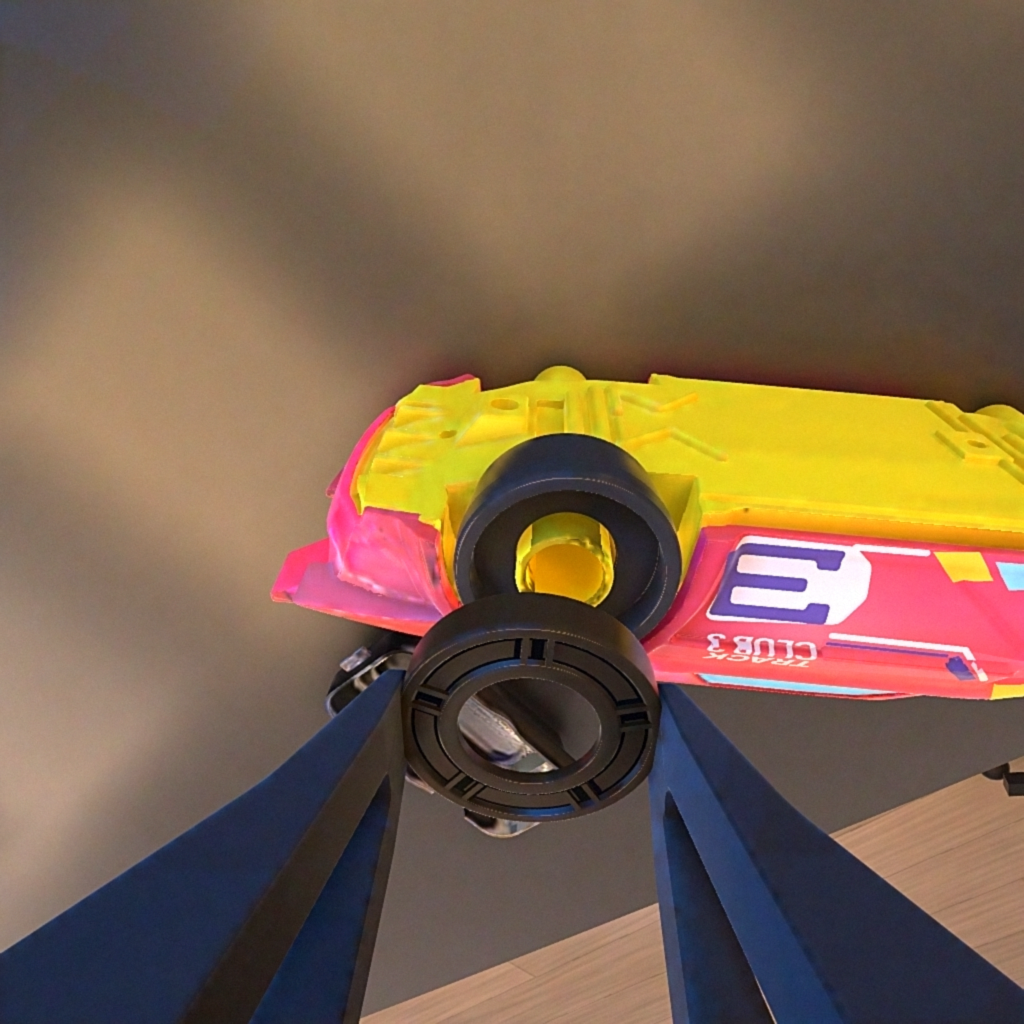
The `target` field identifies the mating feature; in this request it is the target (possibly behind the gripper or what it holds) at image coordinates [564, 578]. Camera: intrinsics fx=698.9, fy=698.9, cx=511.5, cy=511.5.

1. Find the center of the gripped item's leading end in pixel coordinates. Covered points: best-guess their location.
x=530, y=692
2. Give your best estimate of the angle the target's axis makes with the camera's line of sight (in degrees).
35.5
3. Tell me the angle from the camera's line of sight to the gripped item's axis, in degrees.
43.6
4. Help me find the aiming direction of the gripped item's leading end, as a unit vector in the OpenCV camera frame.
[0.05, -0.49, 0.87]
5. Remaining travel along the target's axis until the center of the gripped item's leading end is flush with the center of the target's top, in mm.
37.7 mm
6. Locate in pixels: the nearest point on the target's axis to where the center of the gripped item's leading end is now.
x=567, y=717
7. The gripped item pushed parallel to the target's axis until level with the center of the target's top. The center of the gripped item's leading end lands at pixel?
x=535, y=556
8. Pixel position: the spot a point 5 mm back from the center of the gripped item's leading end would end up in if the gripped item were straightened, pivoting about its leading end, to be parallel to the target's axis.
x=529, y=716
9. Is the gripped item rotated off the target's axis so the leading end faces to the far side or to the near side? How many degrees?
1.0° to the far side
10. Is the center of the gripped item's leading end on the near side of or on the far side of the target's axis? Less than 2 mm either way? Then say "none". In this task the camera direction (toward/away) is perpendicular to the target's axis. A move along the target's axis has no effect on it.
Near side
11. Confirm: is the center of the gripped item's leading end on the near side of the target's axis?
Yes
